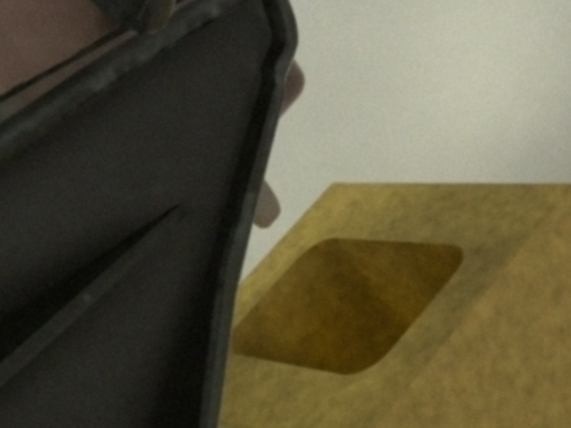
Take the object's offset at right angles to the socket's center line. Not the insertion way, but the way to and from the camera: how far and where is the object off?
3.1 mm too far from the camera
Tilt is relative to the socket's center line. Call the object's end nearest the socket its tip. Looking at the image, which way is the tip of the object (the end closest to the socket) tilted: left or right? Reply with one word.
left
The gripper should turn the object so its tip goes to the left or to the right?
So the tip goes to the right.
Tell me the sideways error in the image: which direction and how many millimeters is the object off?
Left, 4.8 mm
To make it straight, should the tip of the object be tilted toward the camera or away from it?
The tip should be tilted 2° away from the camera.
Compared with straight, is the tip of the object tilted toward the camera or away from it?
The tip is tilted 2° toward the camera.
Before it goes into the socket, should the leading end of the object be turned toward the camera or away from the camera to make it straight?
away
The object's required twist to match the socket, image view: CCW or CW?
CW
